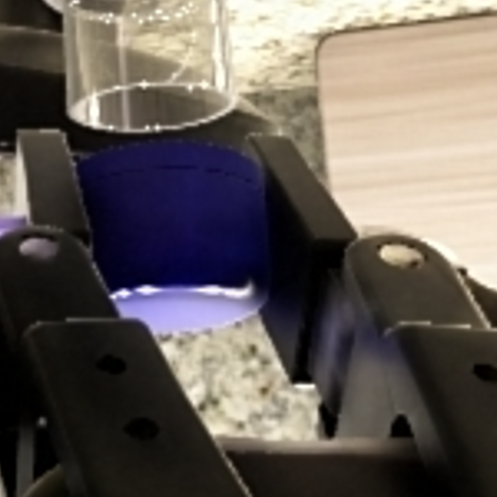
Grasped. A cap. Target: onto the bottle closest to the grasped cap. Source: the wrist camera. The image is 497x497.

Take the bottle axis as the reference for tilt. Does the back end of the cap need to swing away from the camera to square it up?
Yes
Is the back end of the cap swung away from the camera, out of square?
No
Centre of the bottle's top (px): x=151, y=107
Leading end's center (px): x=158, y=181
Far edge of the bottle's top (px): x=153, y=130
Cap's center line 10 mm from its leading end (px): x=163, y=245
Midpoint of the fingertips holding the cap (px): x=145, y=191
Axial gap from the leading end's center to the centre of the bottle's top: 1.11 cm
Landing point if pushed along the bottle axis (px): x=153, y=110
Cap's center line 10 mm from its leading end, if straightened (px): x=163, y=247
